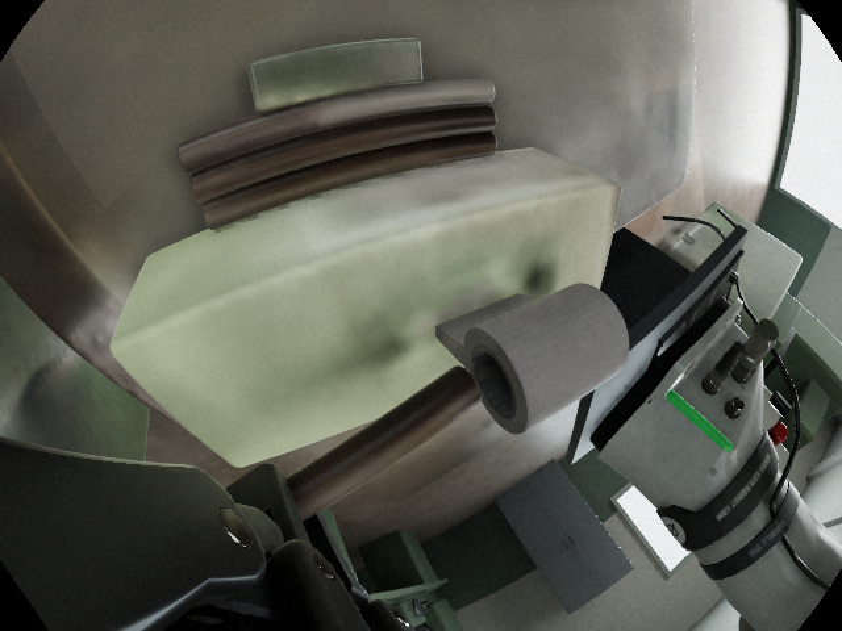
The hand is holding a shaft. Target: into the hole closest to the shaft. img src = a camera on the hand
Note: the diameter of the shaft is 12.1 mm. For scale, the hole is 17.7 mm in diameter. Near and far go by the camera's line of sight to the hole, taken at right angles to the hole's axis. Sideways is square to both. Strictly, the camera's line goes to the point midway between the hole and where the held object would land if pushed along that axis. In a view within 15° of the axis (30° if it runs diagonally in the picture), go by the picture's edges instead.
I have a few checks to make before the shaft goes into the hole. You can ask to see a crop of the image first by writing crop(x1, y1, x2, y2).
crop(310, 240, 560, 490)
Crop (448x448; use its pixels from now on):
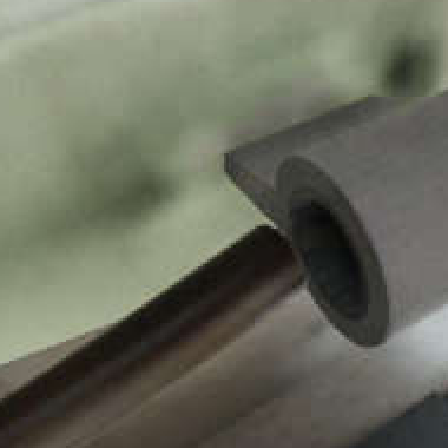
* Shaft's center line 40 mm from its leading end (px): (64,407)
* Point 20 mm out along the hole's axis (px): (199,312)
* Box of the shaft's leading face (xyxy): [259, 220, 310, 285]
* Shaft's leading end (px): (284,253)
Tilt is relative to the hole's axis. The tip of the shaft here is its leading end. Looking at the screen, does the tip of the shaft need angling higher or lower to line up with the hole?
Lower
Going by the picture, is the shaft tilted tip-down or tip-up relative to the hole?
tip-up
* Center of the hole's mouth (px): (326,254)
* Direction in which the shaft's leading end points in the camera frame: [0.80, -0.51, 0.30]
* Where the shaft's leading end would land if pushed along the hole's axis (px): (302,244)
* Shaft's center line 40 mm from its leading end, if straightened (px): (36,356)
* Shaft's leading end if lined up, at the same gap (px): (307,263)
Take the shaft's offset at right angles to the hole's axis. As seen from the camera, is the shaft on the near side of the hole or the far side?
far
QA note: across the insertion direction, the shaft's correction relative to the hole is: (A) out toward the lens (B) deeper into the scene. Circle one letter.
A
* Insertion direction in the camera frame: [0.91, -0.34, 0.26]
